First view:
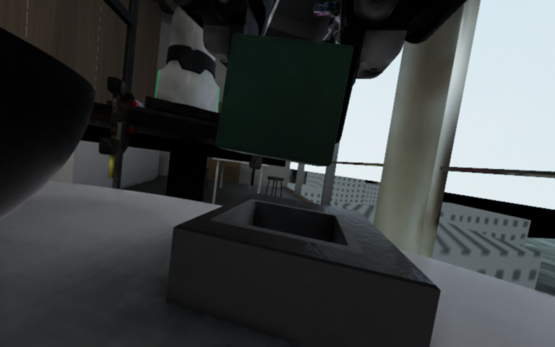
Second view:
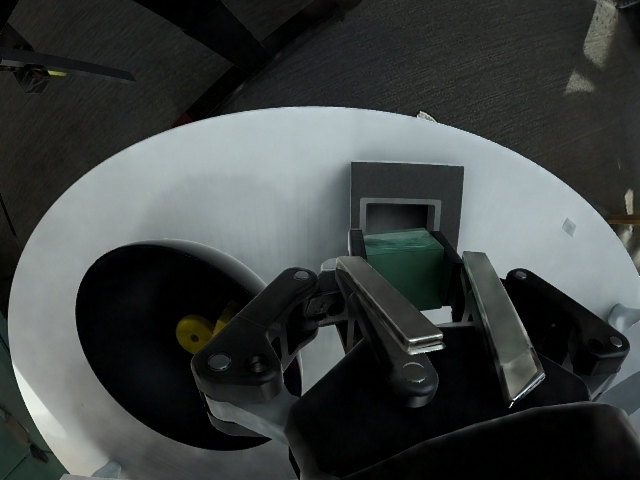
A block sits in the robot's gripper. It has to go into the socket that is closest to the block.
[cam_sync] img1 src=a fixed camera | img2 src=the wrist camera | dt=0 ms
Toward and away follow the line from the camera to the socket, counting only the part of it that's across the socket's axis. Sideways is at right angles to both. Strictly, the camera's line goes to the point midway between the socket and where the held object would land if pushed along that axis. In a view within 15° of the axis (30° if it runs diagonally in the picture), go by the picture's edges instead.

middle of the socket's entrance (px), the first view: (289, 217)
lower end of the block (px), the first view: (276, 158)
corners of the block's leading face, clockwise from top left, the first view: (214, 146), (331, 167), (318, 166), (242, 153)
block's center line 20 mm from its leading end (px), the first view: (285, 107)
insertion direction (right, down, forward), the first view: [-0.14, 0.99, 0.06]
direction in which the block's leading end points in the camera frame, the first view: [-0.17, 0.98, 0.06]
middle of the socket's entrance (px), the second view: (399, 233)
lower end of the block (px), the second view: (392, 257)
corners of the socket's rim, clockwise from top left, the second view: (366, 202), (435, 204), (430, 261), (364, 260)
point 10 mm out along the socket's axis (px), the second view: (402, 237)
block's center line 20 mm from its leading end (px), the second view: (398, 270)
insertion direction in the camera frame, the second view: [0.08, -0.29, 0.96]
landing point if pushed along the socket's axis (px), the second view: (387, 244)
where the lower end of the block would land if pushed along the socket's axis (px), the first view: (268, 218)

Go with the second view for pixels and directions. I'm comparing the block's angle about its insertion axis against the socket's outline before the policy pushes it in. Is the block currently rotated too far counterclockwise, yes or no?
Yes.

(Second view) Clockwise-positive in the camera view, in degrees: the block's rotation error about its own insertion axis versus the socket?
-5.4°

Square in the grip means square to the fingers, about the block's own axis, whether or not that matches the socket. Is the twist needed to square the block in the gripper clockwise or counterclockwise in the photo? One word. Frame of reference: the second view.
clockwise

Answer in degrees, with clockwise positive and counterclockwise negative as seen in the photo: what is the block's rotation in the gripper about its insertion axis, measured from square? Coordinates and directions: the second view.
-6.1°

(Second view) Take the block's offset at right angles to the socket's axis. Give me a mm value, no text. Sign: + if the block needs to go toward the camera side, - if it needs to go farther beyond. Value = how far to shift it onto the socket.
2.7

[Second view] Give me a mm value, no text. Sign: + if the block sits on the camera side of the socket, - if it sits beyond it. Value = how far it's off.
-2.7

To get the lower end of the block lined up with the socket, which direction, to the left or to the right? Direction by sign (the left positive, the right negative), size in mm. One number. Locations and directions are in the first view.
-8.6
